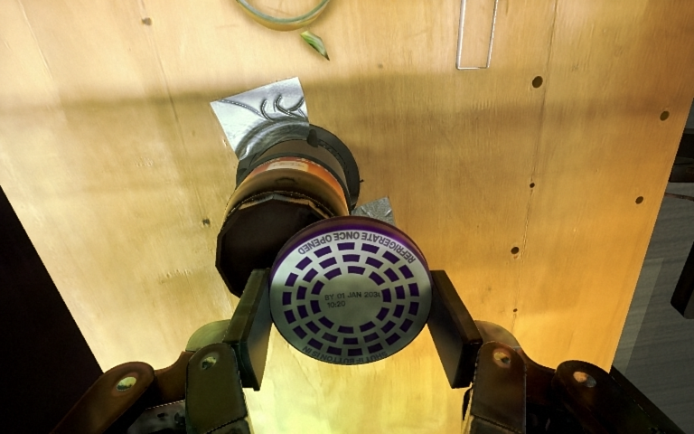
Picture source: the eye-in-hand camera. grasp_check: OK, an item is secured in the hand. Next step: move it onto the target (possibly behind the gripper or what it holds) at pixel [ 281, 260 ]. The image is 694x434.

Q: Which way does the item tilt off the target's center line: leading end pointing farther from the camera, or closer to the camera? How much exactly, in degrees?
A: 0.4 degrees closer

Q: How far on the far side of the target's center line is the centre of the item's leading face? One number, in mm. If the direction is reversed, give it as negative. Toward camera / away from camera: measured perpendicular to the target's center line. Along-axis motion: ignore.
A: 2

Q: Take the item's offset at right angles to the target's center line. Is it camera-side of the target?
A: No.
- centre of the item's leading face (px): (350, 289)
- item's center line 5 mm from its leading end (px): (350, 296)
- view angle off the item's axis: 35.2 degrees
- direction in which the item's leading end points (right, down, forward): [-0.02, -0.37, 0.93]
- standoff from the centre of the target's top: 20 mm
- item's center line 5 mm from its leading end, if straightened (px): (351, 296)
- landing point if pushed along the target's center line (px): (345, 264)
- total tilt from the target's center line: 4.2 degrees
